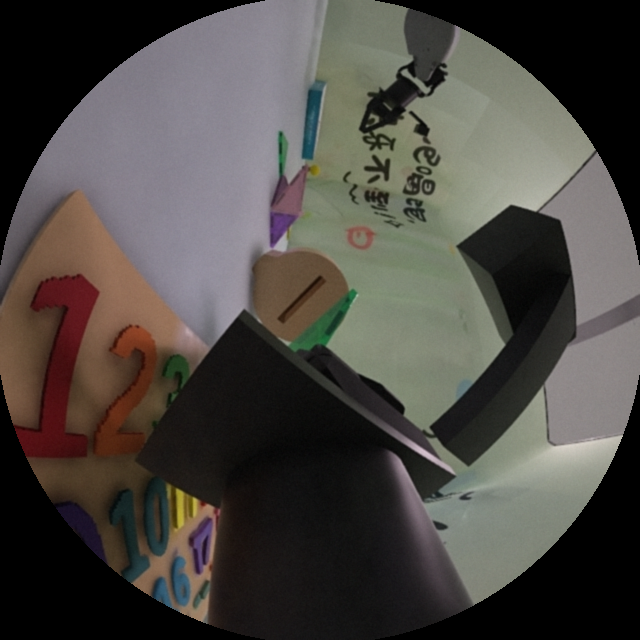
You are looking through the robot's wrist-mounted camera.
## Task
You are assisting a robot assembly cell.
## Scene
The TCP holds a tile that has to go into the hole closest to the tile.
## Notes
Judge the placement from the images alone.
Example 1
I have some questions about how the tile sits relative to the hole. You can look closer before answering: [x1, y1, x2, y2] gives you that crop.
[270, 210, 420, 360]
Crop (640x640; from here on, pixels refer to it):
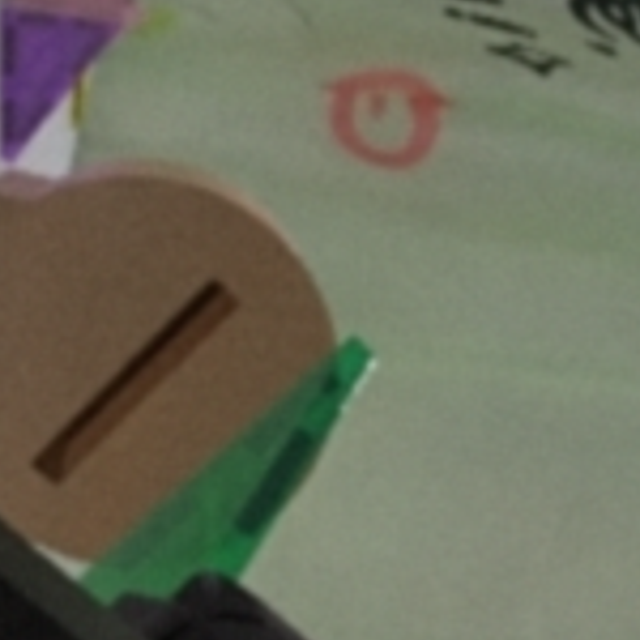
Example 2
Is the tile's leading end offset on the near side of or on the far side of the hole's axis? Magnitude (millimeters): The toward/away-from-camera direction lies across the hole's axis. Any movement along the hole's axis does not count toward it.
Near side, 16.3 mm
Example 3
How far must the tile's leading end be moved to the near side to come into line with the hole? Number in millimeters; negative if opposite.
-16.3
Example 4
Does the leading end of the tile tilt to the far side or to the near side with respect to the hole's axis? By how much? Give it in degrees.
Near side, 2°
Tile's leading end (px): (217, 472)
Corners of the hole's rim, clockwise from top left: (213, 277), (241, 303), (56, 487), (29, 464)
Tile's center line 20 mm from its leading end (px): (216, 525)
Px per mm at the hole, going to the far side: 3.4
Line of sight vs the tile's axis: 26°
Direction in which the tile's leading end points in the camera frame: [0.01, -0.43, 0.90]
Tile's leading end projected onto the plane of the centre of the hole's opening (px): (205, 333)
